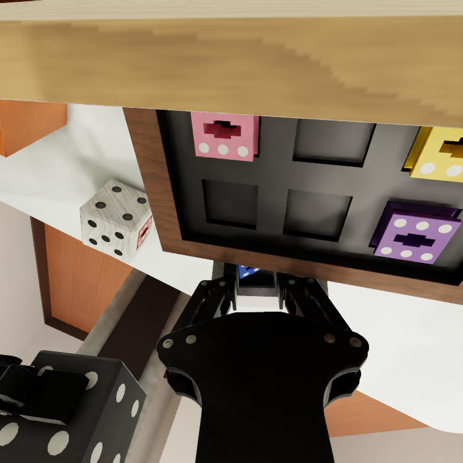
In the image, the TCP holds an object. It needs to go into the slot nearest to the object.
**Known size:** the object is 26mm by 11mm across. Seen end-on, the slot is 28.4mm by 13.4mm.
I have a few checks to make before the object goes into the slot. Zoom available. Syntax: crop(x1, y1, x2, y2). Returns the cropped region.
crop(210, 210, 310, 310)
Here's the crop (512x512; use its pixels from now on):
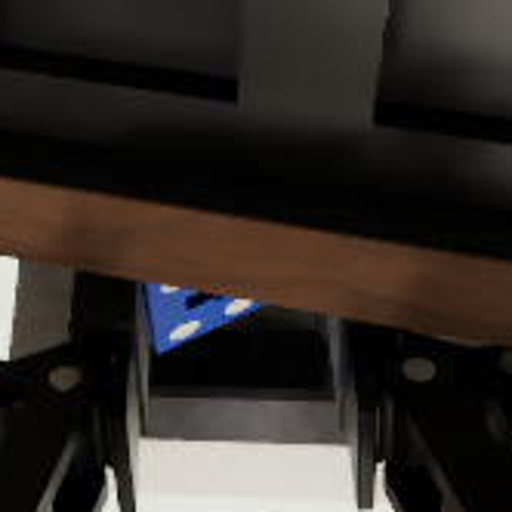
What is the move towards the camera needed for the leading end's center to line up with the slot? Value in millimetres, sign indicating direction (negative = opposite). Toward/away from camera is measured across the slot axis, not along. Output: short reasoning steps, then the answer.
Leading end at [223, 286], slot at [225, 339]
Gap along the axis ≈ 3.5 mm
Pushed straight in, it lands at [225, 294]
Its miss has a component of 43.6 px farther from the camera
Scale that way ≈ 6.83 px/mm
Offset = 43.6 / 6.83 = 6.4 mm
Answer: 6.4
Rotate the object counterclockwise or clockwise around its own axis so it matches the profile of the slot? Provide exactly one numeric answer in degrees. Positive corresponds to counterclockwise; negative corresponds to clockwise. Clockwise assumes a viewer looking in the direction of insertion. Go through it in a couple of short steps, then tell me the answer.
Across its leading end, its midline runs from [139, 325] to [306, 247]
Matched to the slot, that would run from [130, 283] to [317, 289]
So it's rolled about 29° counterclockwise
Answer: -29
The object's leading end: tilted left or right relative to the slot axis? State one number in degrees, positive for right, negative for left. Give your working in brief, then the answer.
Leading end at [223, 286]
10 mm back along its center line: [221, 256]
If it were straight, that would be at [217, 260]
The difference has a component of 5.5 px right
At about 7.54 px/mm, that's 5.5 / 7.54 = 0.7 mm
Its rear end leans asin(0.7 / 10) = 4° that way, so its leading end points left
Answer: -4
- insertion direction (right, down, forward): [0.16, 0.45, 0.88]
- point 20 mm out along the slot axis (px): [211, 291]
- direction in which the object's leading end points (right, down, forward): [0.09, 0.50, 0.86]
